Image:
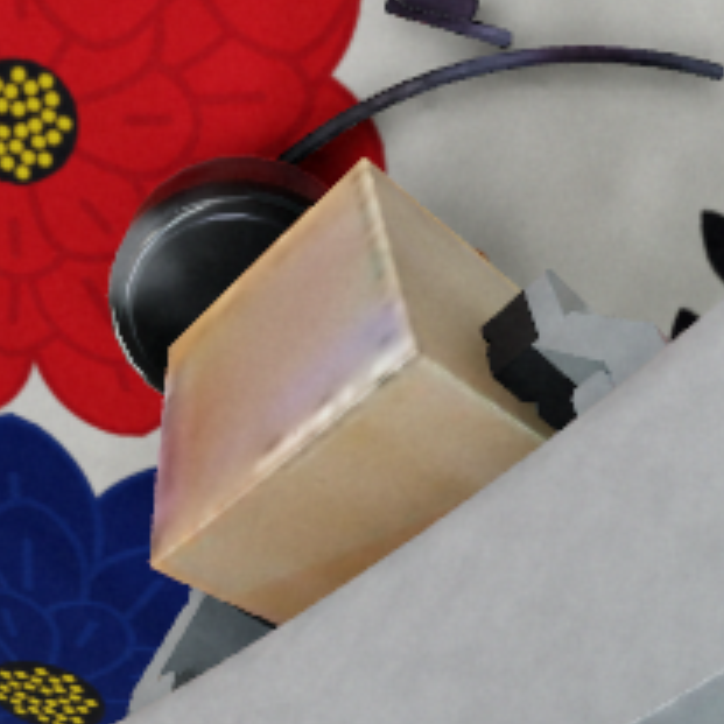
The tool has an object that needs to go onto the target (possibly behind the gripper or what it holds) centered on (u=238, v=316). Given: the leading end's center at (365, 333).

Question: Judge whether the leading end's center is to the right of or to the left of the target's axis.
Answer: right
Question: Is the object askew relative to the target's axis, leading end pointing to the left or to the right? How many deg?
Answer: left, 2°
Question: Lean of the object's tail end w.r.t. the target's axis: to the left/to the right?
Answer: right
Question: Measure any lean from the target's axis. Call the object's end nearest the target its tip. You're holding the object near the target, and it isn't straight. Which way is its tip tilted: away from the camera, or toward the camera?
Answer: toward
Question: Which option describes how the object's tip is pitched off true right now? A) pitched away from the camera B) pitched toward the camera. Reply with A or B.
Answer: B
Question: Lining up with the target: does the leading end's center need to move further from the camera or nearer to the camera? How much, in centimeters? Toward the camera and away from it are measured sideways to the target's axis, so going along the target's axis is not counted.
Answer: further, 0.14 cm
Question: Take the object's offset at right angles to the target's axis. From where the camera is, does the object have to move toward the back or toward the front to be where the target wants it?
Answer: back
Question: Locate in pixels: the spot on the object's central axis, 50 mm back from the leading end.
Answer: (401, 515)
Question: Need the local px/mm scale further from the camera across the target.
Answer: 3.9
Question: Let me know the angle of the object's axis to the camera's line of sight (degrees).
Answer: 38°
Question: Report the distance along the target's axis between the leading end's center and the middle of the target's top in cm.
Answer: 1.17 cm
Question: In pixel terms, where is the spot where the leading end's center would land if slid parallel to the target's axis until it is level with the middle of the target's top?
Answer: (361, 308)
